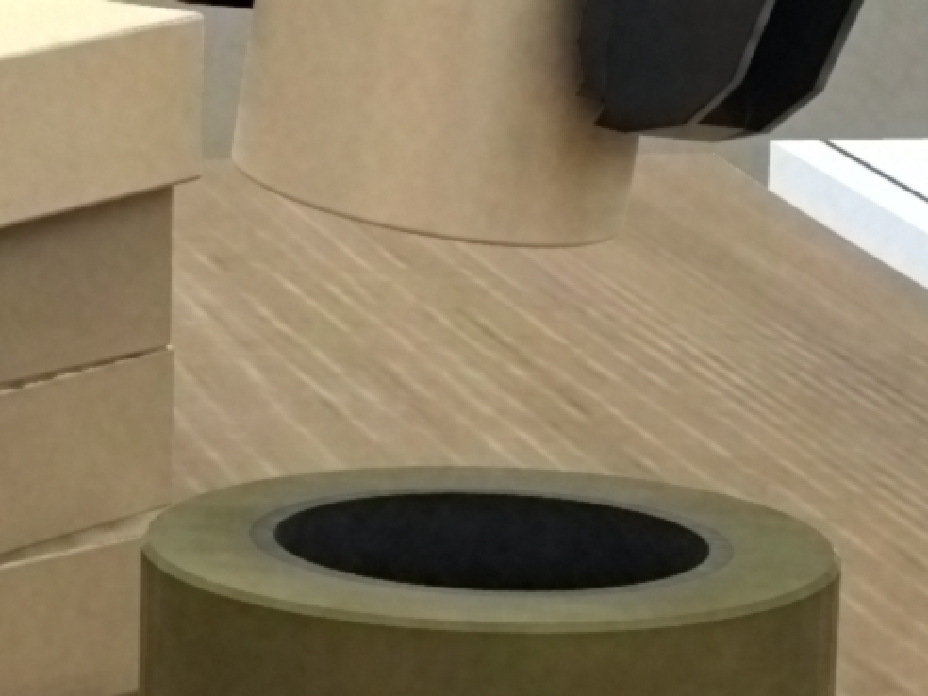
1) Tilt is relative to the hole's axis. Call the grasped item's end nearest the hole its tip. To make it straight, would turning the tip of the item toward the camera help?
Yes
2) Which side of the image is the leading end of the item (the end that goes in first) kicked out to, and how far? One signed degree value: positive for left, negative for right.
8°
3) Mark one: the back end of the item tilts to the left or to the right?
right
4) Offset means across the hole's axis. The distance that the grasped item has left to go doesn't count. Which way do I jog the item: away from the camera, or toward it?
away
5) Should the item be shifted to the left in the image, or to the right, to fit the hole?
It should be shifted to the right.
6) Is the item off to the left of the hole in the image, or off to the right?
It's off to the left.
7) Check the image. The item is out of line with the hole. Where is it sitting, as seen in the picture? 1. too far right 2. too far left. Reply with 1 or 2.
2
